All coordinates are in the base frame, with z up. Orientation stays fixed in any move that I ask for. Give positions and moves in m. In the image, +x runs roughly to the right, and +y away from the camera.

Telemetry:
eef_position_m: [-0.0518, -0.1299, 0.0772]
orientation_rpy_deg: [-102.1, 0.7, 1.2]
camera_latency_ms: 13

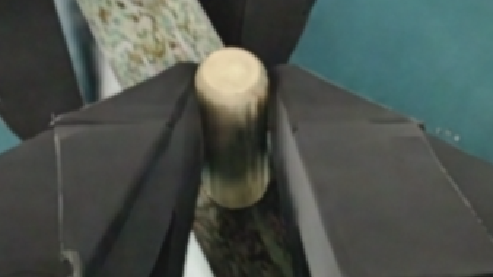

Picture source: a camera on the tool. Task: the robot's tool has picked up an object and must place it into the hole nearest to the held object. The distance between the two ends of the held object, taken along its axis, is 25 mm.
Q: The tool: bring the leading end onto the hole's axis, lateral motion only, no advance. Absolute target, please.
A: [-0.0520, -0.1268, 0.0772]
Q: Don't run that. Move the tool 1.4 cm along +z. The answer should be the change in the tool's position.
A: [0.0000, 0.0000, 0.0140]
